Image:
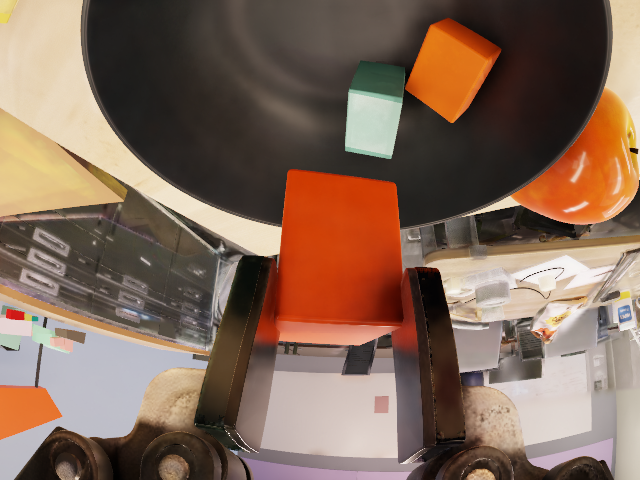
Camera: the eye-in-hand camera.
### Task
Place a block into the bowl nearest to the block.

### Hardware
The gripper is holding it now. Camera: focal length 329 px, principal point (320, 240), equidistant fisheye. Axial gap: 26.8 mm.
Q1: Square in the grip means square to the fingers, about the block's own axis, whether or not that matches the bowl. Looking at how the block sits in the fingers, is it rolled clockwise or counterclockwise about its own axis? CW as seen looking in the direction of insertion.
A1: Clockwise
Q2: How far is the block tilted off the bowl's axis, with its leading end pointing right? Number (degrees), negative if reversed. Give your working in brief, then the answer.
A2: Leading end at (331, 209)
30 mm back along its center line: (327, 311)
If it were straight, that would be at (328, 311)
The difference has a component of 0.8 px left
At about 3.89 px/mm, that's 0.8 / 3.89 = 0.2 mm
Its rear end leans asin(0.2 / 30) = 0° that way
So: 0
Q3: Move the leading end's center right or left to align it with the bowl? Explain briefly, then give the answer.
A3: Leading end at (331, 209), bowl at (349, 116)
Gap along the axis ≈ 26.8 mm
Pushed straight in, it lands at (333, 140)
Its miss has a component of 16.1 px left
Scale that way ≈ 3.12 px/mm
Offset = 16.1 / 3.12 = 5.2 mm
So: Right
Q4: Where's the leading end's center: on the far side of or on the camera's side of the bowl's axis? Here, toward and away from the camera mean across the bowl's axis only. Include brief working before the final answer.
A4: Leading end at (331, 209), bowl at (349, 116)
Gap along the axis ≈ 26.8 mm
Pushed straight in, it lands at (333, 140)
Its miss has a component of 23.4 px away from the camera
Scale that way ≈ 2.1 px/mm
Offset = 23.4 / 2.1 = 11.1 mm
So: Far side
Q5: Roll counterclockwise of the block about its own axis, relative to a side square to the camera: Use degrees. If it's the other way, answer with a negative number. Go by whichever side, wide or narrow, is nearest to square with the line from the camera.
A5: -9
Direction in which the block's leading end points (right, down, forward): [0.05, -0.91, 0.42]
